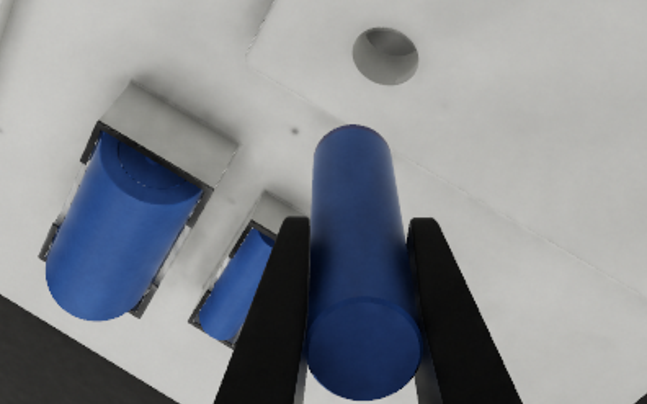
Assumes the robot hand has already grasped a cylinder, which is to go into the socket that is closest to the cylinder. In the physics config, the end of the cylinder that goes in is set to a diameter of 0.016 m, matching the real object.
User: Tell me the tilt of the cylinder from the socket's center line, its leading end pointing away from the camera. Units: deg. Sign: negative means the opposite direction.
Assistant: +16
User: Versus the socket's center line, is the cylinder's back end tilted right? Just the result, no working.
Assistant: Yes
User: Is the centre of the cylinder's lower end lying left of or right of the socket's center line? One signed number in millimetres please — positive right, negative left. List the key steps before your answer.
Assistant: Leading end at x=352, y=160, socket at x=385, y=57
Gap along the axis ≈ 38.2 mm
Pushed straight in, it lands at x=385, y=57
Its miss has a component of 0.9 px right
Scale that way ≈ 4.02 px/mm
Offset = 0.9 / 4.02 = 0.2 mm
Final answer: +0.2
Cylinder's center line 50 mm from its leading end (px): x=365, y=349
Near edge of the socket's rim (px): x=394, y=29
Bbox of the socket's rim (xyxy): [352, 27, 418, 85]
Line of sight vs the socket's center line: 35°
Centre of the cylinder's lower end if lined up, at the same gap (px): x=351, y=159
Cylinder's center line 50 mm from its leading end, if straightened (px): x=274, y=399
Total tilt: 19°
